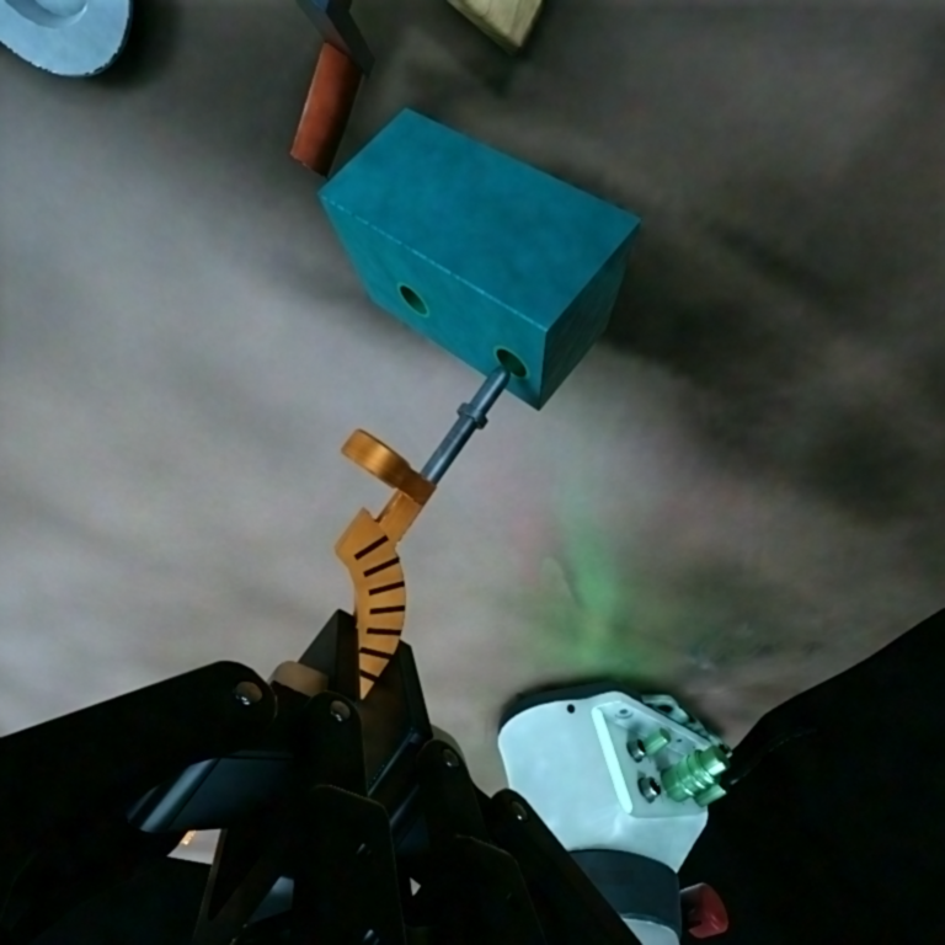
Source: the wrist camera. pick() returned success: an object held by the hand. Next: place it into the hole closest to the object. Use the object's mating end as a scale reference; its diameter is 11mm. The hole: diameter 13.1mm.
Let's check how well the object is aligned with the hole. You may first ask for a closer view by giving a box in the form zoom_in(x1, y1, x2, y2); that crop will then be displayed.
zoom_in(400, 320, 550, 470)
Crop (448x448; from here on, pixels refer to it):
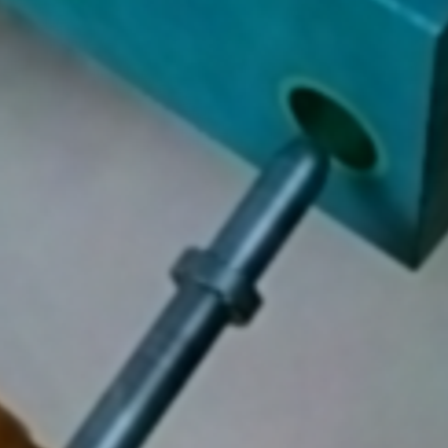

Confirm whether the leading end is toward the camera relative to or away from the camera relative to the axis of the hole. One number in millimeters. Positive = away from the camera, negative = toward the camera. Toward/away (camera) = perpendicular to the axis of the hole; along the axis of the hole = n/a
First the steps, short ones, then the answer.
Leading end at (313, 150), hole at (332, 129)
Gap along the axis ≈ 3.4 mm
Pushed straight in, it lands at (331, 129)
Its miss has a component of 0.3 px away from the camera
Scale that way ≈ 3.56 px/mm
Offset = 0.3 / 3.56 = 0.1 mm
Answer: 0.1

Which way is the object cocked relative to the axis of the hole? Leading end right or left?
left
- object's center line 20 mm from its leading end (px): (217, 286)
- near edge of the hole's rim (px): (348, 110)
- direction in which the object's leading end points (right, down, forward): [0.56, -0.81, 0.14]
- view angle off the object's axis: 68°
